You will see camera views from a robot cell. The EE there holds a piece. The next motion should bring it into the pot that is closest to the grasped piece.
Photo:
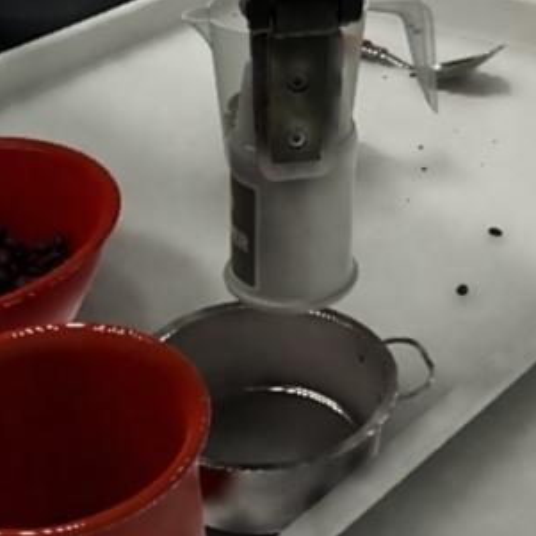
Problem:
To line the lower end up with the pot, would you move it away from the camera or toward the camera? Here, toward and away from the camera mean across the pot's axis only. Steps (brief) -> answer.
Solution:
Lower end at [290, 276], pot at [258, 375]
Gap along the axis ≈ 28.3 mm
Pushed straight in, it lands at [290, 344]
Its miss has a component of 30.1 px away from the camera
Scale that way ≈ 1.66 px/mm
Offset = 30.1 / 1.66 = 18.1 mm
Answer: toward
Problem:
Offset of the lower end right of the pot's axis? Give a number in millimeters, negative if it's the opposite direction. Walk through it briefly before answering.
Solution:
Lower end at [290, 276], pot at [258, 375]
Gap along the axis ≈ 28.3 mm
Pushed straight in, it lands at [290, 344]
Its miss has a component of 32.3 px right
Scale that way ≈ 2.76 px/mm
Offset = 32.3 / 2.76 = 11.7 mm
Answer: 11.7
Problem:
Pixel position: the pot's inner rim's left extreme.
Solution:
[132, 379]
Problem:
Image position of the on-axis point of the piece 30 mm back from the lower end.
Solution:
[291, 193]
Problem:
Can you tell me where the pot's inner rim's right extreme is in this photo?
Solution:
[387, 372]
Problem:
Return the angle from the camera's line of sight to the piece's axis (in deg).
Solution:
58°
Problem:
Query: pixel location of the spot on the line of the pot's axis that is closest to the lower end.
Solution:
[256, 307]
